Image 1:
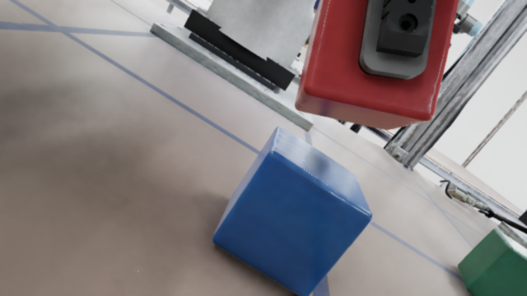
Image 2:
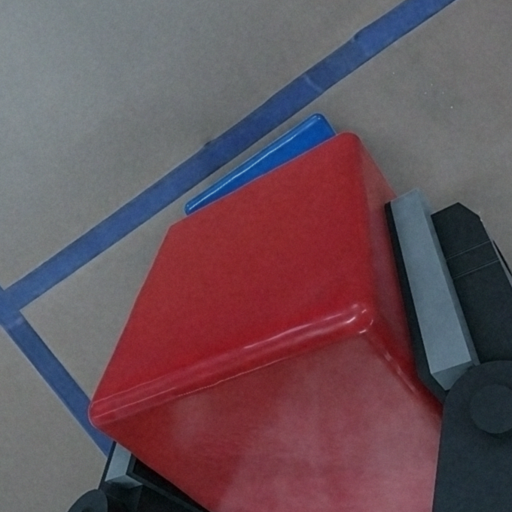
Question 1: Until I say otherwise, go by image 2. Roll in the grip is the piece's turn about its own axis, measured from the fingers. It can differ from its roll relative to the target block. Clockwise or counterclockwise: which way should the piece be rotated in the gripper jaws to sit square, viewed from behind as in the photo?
Counterclockwise
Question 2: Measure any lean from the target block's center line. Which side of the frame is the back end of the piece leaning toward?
Left
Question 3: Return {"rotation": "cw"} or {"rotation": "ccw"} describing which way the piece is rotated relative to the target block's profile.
{"rotation": "cw"}
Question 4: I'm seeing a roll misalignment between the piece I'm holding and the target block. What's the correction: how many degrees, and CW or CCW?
2° CCW
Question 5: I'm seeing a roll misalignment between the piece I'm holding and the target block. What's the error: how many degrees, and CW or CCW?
2° CW
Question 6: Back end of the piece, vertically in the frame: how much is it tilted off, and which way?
27°, down
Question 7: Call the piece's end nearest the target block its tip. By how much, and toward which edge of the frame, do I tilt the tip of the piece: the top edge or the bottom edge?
27° toward the bottom edge
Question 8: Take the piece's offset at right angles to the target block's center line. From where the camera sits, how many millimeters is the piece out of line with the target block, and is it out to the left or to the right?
2 mm, to the right
